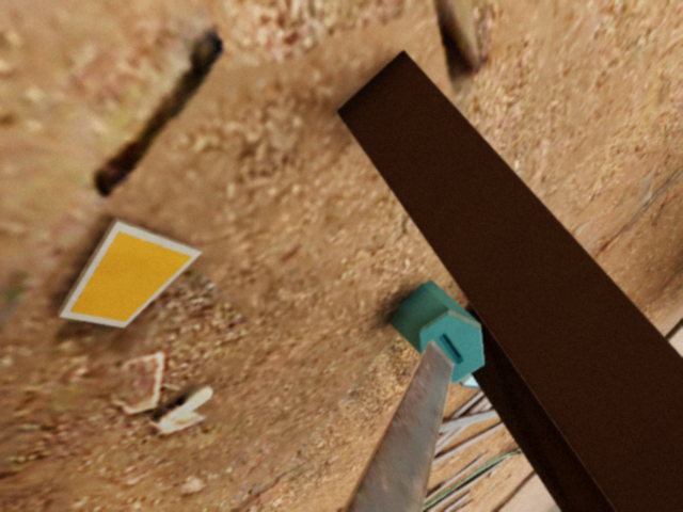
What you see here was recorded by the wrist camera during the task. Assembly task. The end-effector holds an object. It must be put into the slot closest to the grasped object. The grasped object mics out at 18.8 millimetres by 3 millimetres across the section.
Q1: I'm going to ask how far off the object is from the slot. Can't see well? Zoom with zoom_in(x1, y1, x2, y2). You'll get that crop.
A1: zoom_in(370, 290, 480, 400)
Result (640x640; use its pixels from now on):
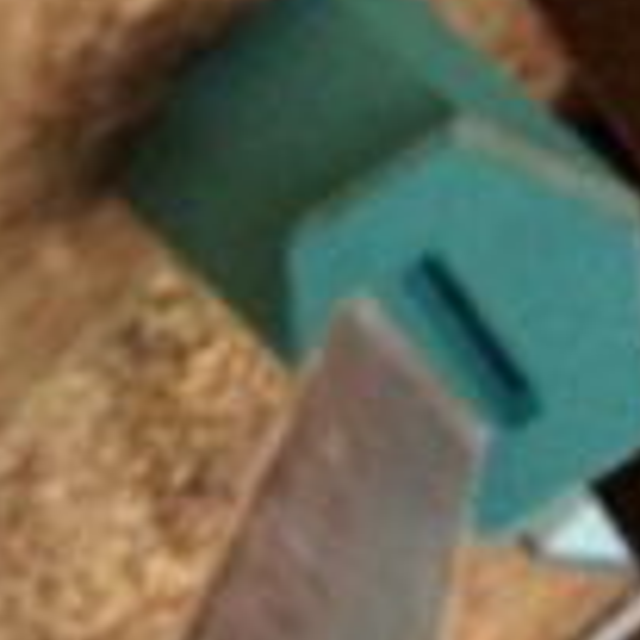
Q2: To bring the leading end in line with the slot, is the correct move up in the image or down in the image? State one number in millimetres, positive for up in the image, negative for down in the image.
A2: -3
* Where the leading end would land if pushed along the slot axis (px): [429, 311]
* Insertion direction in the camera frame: [0.24, -0.04, 0.97]
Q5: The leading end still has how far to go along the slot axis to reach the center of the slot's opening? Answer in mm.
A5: Hard to tell when looking along the axis: probably 10 to 45 mm. A side view would help.
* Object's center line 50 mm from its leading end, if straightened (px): [376, 496]
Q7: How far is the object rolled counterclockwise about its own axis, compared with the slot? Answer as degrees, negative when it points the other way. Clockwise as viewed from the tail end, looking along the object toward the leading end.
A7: 7
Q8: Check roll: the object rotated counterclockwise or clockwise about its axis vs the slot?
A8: Counterclockwise
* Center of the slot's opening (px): [471, 341]
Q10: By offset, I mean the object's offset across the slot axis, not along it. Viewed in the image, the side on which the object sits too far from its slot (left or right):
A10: Left
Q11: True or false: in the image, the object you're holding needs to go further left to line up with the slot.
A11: False
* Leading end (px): [414, 366]
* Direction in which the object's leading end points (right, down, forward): [0.25, -0.03, 0.97]
